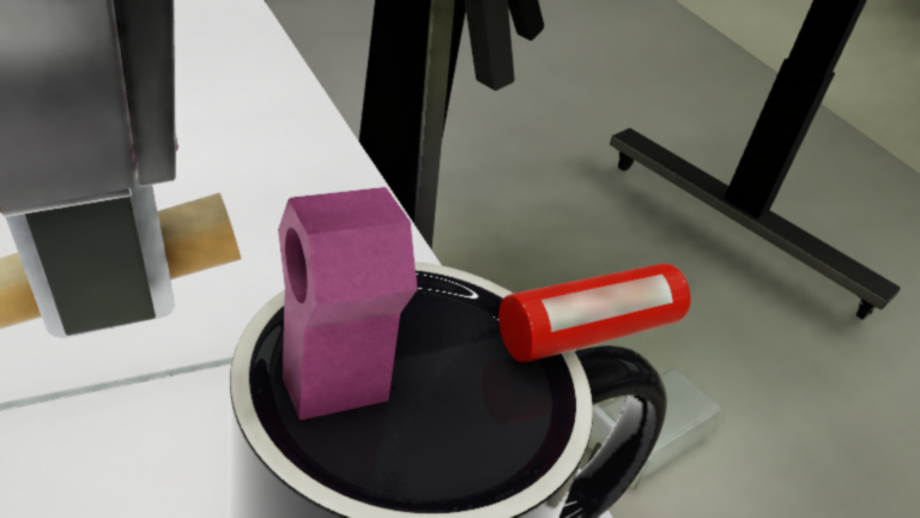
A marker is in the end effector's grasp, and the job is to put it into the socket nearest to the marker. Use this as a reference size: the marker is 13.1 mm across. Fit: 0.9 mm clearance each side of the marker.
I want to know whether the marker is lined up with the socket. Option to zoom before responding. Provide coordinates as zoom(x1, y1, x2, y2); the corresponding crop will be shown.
zoom(10, 0, 490, 480)
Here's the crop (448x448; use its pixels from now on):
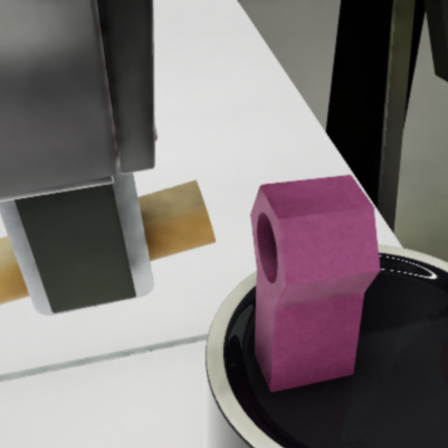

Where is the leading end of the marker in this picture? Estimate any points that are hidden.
(205, 211)

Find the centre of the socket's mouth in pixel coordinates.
(267, 247)

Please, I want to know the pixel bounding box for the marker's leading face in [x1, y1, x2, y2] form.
[195, 179, 216, 242]

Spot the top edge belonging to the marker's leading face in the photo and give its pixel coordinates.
(195, 179)

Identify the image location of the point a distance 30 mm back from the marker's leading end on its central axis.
(50, 257)

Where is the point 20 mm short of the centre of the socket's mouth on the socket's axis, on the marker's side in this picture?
(168, 262)

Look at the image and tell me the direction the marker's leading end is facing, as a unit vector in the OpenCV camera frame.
[0.91, -0.30, 0.27]

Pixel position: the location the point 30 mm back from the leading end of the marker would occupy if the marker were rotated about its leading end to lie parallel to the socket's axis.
(42, 231)

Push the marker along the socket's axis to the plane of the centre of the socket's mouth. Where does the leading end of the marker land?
(261, 204)

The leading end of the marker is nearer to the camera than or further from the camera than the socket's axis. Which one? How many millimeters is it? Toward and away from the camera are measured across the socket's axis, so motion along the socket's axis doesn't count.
nearer, 0.9 mm

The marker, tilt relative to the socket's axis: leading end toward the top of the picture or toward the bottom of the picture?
up

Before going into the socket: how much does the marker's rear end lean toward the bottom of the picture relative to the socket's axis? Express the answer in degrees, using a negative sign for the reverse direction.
10

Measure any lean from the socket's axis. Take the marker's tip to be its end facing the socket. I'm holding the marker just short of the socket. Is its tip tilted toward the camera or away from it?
Toward the camera.

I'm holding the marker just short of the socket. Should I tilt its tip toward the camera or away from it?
Away from the camera.
